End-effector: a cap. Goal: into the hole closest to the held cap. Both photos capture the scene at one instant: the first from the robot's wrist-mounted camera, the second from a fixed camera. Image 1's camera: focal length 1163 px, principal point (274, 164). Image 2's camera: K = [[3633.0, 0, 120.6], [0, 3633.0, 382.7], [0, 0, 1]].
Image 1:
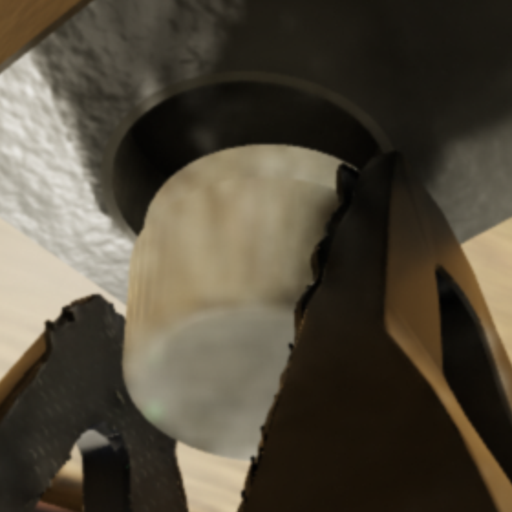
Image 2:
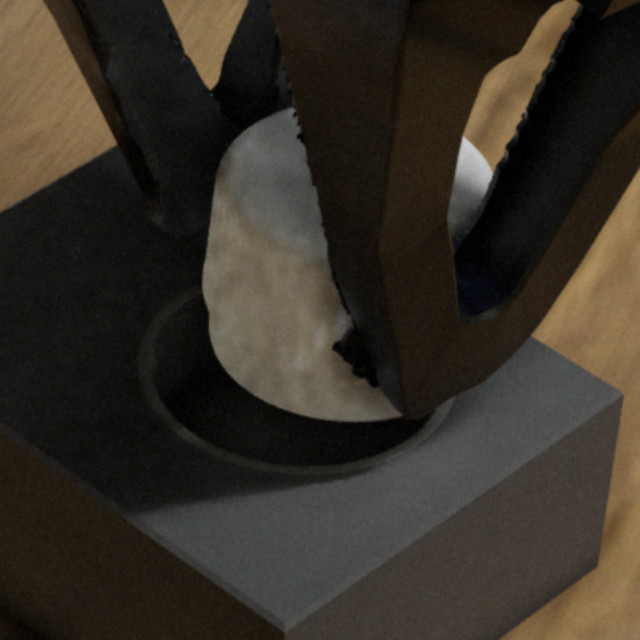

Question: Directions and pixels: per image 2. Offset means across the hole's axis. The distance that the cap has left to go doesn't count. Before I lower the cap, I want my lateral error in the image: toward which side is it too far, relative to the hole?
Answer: The right.

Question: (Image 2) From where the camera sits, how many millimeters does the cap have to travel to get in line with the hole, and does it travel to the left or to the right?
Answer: 5 mm, to the left

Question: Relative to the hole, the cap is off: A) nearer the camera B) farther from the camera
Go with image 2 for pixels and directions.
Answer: B

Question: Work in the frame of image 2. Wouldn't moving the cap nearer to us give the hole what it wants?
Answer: Yes

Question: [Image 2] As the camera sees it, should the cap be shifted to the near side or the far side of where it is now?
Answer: the near side
